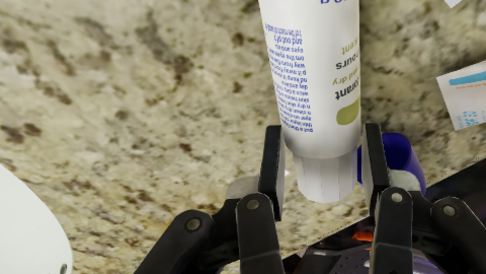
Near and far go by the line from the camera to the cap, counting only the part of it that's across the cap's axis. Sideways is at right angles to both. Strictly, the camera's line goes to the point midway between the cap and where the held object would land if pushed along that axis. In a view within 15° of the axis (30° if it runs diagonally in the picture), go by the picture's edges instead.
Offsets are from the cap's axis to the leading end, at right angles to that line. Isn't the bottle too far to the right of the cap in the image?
No
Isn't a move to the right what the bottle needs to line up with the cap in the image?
Yes
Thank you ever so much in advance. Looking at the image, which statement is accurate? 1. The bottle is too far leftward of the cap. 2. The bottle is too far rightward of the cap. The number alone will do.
1
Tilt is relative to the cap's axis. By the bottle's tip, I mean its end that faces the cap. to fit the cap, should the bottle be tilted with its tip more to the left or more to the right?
right
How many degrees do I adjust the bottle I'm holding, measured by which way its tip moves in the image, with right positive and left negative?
23.0°
